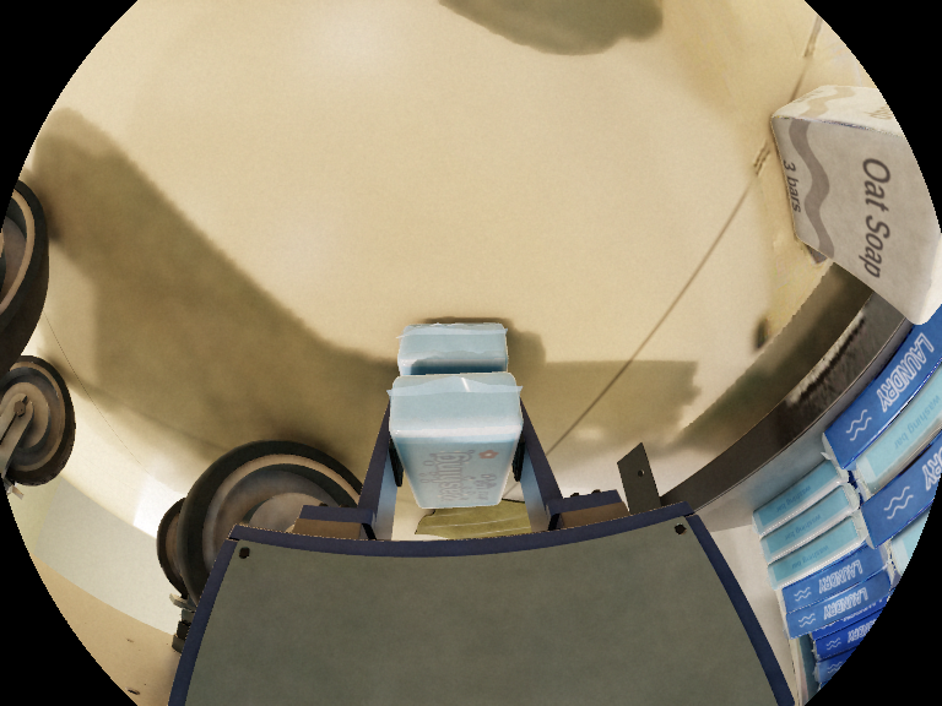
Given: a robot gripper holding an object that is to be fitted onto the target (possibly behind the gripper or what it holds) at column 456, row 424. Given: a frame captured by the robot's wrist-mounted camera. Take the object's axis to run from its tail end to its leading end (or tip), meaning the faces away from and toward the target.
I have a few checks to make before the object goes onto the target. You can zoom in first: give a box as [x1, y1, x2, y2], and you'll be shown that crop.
[340, 280, 560, 500]
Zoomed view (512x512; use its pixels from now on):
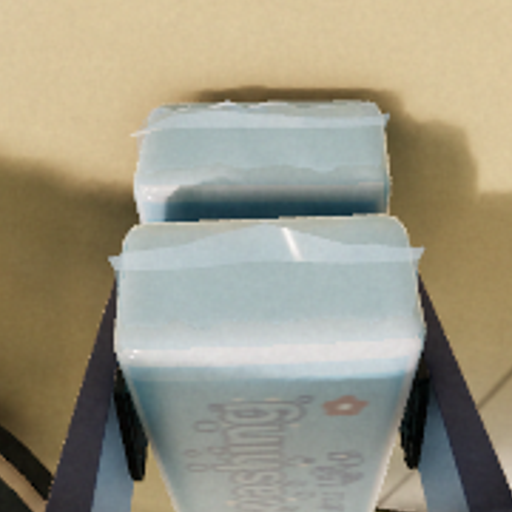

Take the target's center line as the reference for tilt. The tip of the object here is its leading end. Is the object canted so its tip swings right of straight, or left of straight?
Left

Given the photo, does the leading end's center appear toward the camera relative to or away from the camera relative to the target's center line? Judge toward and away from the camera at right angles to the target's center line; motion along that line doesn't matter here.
toward

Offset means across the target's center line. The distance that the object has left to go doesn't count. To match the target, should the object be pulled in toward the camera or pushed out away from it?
Pushed out

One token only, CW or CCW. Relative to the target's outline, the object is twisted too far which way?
CW

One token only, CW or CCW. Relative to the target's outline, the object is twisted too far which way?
CW

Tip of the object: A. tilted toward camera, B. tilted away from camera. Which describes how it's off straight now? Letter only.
A

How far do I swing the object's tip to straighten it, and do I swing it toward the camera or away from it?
4.0°, away from the camera
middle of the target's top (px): (270, 336)
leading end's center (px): (268, 348)
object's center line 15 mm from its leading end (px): (271, 408)
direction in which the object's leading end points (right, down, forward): [-0.07, -0.72, 0.69]
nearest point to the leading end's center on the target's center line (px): (269, 356)
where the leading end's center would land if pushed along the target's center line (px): (269, 328)
